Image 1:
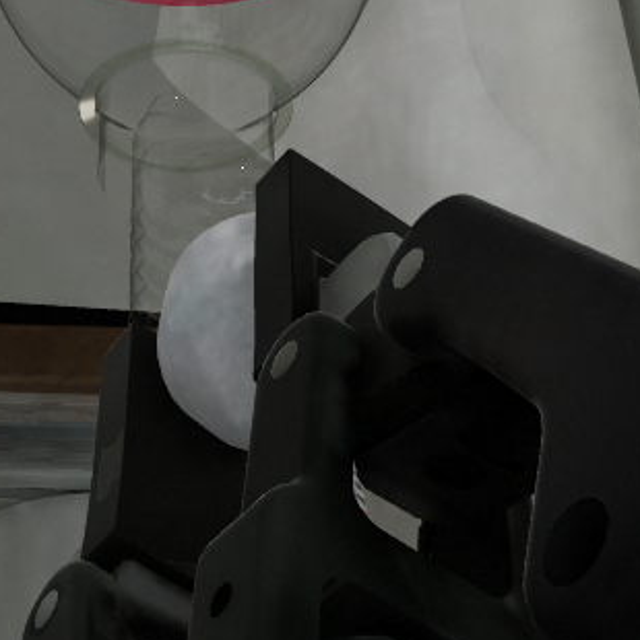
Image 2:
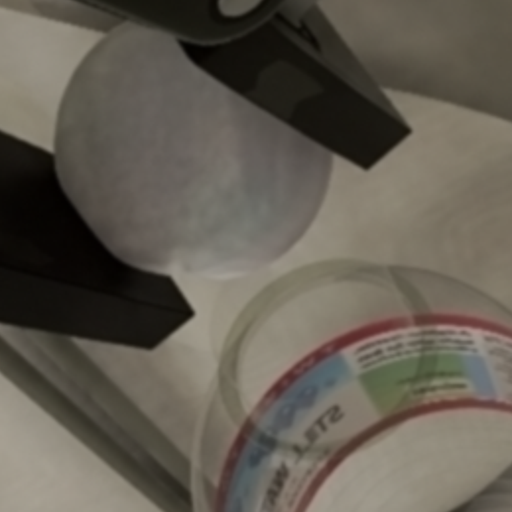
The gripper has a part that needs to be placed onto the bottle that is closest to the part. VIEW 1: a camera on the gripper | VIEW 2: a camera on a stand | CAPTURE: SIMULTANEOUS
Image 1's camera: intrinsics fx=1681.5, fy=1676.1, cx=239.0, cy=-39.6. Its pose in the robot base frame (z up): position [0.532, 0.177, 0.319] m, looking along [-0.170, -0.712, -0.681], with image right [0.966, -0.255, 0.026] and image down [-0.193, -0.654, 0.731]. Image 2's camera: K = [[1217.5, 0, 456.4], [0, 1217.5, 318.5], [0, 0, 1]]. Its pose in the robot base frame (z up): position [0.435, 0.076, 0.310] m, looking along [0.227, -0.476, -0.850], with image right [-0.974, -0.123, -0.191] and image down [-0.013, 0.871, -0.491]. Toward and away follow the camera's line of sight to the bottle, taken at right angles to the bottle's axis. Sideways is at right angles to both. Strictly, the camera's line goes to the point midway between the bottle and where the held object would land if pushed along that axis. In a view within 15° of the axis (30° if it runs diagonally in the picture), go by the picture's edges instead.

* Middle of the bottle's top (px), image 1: (186, 175)
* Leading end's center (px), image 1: (278, 310)
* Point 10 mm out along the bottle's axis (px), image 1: (187, 242)
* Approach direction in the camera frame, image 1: [-0.03, -0.73, 0.68]
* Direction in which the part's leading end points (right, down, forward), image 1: [0.10, -0.32, 0.94]
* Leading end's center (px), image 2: (215, 153)
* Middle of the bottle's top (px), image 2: (301, 312)
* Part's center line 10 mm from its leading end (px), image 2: (174, 141)
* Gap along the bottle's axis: 14 mm
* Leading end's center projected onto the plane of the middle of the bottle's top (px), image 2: (255, 222)
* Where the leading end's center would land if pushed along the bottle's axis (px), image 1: (274, 218)

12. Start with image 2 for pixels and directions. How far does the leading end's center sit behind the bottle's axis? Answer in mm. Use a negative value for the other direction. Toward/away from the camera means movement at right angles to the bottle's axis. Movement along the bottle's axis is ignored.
15

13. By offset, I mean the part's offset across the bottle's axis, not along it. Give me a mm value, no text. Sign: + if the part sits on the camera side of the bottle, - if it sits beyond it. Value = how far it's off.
-15

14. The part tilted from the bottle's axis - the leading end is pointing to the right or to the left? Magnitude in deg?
Right, 17°

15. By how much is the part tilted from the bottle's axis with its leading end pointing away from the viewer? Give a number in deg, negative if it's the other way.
24

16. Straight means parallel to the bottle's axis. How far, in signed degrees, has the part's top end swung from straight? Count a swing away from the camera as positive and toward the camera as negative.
-24°

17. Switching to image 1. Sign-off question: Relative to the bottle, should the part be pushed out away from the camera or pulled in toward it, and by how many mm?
In toward the camera, 10 mm

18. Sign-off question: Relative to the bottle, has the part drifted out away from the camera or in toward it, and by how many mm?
Out away from the camera, 10 mm
